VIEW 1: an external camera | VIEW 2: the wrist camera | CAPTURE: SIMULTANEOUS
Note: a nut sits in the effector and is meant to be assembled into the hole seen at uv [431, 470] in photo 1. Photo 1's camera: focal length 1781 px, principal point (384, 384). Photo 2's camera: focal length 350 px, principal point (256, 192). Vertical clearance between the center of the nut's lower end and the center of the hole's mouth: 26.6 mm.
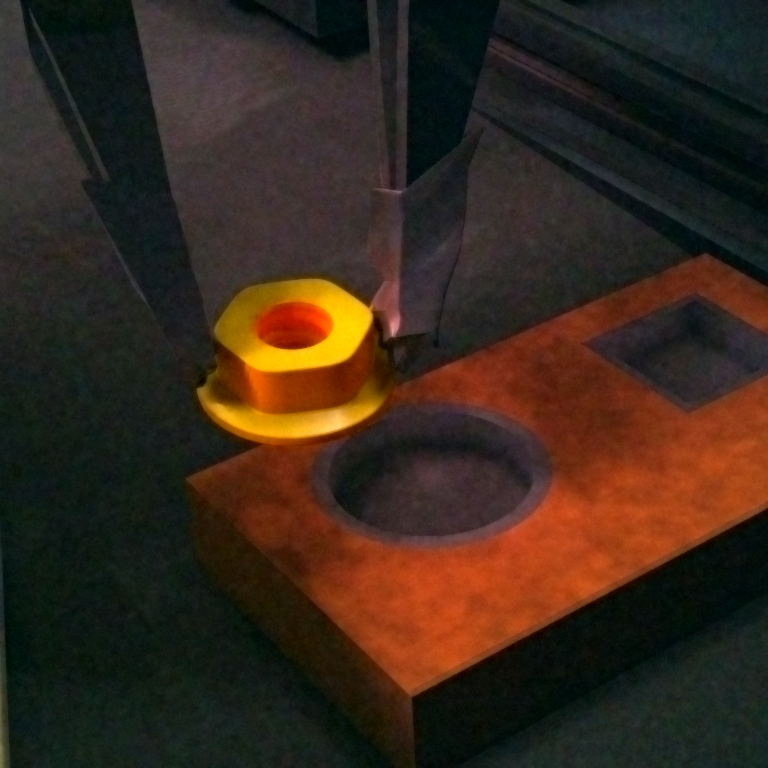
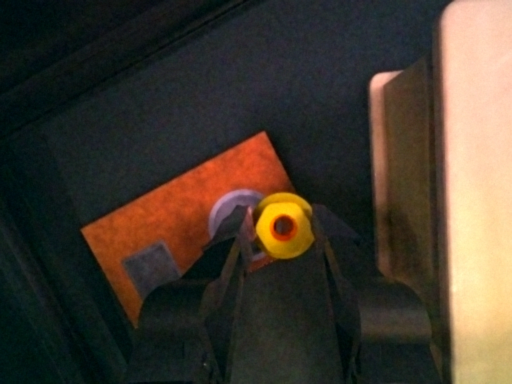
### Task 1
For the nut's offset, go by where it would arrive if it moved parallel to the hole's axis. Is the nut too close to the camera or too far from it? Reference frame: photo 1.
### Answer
Too close
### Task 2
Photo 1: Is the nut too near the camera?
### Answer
Yes
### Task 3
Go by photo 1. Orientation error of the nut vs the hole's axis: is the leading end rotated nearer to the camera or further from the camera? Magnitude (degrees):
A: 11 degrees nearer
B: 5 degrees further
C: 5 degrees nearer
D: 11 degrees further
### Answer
B
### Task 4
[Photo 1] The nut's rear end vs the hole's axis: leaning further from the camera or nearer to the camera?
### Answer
Nearer
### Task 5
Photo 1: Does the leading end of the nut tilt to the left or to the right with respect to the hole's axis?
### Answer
Left
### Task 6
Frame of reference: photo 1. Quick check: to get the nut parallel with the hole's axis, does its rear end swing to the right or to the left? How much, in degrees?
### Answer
2 degrees left
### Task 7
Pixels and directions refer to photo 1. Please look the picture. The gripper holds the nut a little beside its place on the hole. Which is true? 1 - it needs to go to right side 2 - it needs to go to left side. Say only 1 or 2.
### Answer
1
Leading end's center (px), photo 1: (297, 383)
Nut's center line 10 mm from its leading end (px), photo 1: (294, 337)
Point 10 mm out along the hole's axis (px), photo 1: (429, 427)
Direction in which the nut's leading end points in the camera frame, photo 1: [0.01, 0.78, 0.63]
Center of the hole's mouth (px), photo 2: (244, 226)
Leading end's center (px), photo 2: (283, 225)
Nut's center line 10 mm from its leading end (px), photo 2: (283, 227)
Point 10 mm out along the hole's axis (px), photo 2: (242, 229)
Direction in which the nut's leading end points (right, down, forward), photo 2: [0.10, -0.01, 1.00]
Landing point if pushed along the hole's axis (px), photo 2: (283, 217)
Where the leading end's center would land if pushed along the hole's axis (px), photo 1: (308, 504)
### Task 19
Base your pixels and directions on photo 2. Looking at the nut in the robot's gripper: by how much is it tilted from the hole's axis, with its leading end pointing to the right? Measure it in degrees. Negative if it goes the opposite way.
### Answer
1
